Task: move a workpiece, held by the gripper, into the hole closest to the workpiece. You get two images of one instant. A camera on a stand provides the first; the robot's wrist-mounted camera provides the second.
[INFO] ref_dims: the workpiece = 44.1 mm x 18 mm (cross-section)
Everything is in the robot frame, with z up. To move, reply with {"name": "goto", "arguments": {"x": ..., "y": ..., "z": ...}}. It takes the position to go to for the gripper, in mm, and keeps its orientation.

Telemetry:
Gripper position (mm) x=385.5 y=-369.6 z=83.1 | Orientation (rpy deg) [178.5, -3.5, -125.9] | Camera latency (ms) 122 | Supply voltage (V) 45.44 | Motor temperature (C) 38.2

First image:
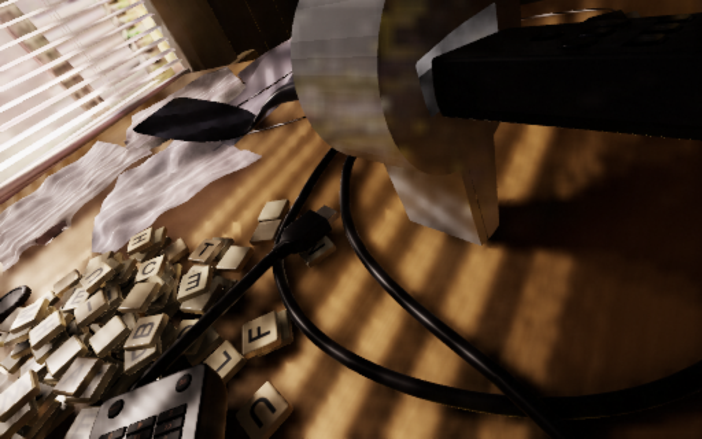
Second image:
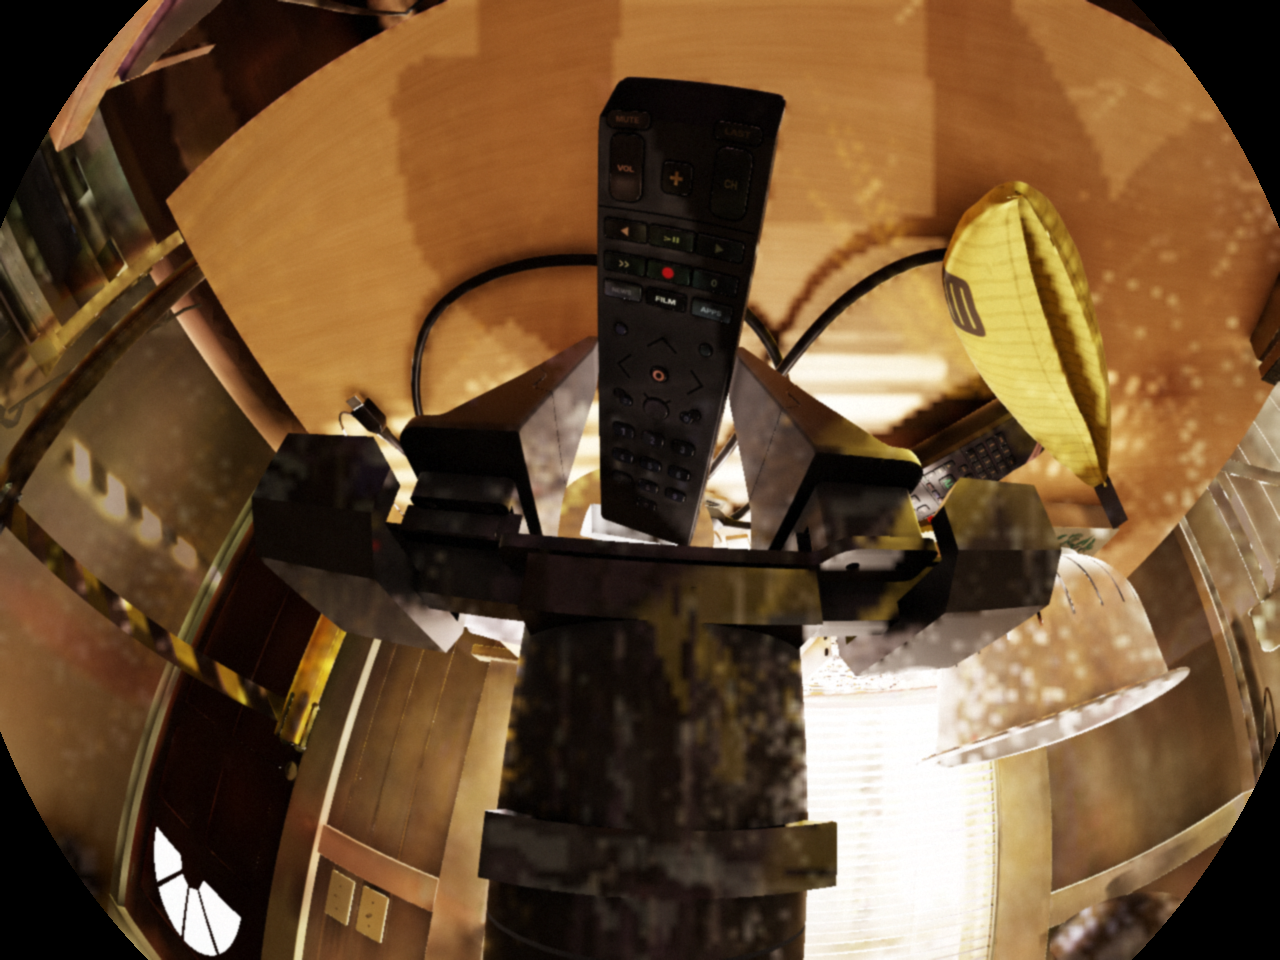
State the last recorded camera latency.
122 ms
